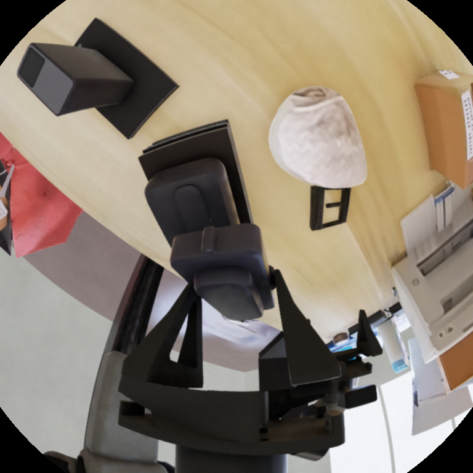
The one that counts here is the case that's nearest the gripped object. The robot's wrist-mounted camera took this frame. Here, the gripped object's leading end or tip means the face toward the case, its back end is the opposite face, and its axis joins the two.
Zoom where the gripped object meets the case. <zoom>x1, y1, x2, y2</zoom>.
<zoom>120, 140, 350, 370</zoom>
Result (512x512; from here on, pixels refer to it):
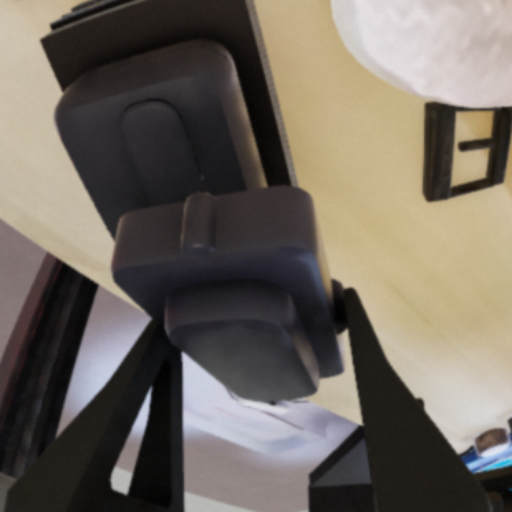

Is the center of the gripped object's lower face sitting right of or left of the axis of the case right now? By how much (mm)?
27.3 mm right

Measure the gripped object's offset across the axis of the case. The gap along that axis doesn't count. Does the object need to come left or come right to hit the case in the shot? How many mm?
Left, 27.3 mm

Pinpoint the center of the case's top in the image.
(184, 215)

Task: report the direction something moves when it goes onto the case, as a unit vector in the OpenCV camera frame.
[-0.01, -0.62, 0.78]

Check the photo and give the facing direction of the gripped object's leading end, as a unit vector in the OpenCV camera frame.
[-0.02, -0.80, 0.60]

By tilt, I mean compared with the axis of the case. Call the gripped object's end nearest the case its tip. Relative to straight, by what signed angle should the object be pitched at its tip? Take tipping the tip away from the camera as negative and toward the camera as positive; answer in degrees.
-15°

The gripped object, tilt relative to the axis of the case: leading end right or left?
left

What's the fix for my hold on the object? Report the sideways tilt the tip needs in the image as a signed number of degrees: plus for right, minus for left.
2°

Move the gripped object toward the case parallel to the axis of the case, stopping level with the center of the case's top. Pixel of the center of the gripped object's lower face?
(255, 215)

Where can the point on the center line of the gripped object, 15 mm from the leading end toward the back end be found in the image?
(256, 339)

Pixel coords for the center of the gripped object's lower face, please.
(255, 295)
